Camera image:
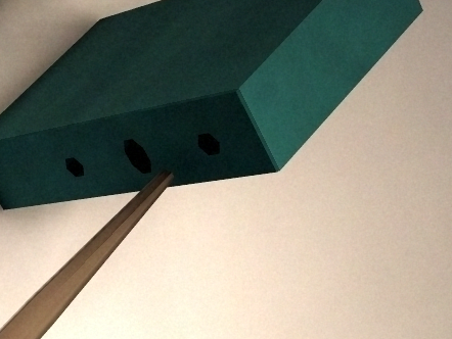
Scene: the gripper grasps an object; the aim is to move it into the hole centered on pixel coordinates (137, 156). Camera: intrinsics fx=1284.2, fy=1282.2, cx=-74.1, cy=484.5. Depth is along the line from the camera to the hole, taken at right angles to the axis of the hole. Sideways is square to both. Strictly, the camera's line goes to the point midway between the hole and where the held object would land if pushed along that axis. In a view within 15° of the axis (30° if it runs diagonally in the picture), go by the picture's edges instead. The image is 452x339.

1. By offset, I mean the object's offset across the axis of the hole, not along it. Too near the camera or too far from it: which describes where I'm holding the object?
Too near the camera.
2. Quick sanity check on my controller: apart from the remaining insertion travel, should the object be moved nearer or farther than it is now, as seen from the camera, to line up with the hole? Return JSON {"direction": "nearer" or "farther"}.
{"direction": "farther"}
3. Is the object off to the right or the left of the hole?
It's off to the right.
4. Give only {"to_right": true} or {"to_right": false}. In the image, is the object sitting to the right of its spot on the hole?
{"to_right": true}
